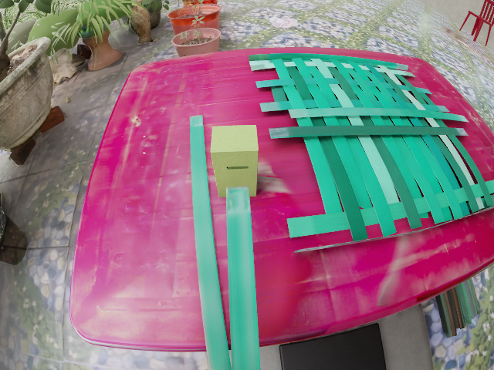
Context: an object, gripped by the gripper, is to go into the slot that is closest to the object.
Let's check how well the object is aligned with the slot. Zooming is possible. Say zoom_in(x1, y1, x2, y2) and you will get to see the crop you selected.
zoom_in(180, 140, 320, 280)
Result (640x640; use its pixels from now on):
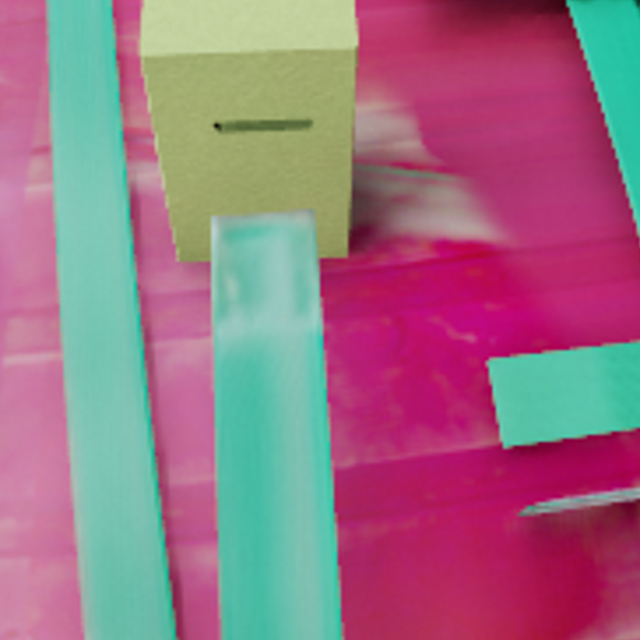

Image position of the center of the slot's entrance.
[264, 126]

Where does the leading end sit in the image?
[262, 211]

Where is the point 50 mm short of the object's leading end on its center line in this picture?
[275, 543]

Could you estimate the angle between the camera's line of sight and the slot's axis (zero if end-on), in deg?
51°

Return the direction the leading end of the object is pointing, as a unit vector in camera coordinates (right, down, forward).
[-0.05, -0.86, 0.51]

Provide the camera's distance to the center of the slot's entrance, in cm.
18.7 cm

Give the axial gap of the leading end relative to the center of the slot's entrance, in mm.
21 mm

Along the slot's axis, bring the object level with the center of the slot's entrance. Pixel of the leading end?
[260, 100]

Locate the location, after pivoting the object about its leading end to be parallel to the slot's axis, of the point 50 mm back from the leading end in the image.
[269, 536]

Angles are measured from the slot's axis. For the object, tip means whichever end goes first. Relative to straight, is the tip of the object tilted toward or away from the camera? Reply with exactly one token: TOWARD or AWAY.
TOWARD

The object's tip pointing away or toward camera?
toward

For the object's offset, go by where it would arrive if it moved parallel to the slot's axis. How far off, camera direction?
6 mm too close to the camera.

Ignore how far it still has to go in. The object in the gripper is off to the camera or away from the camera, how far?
To the camera, 6 mm.
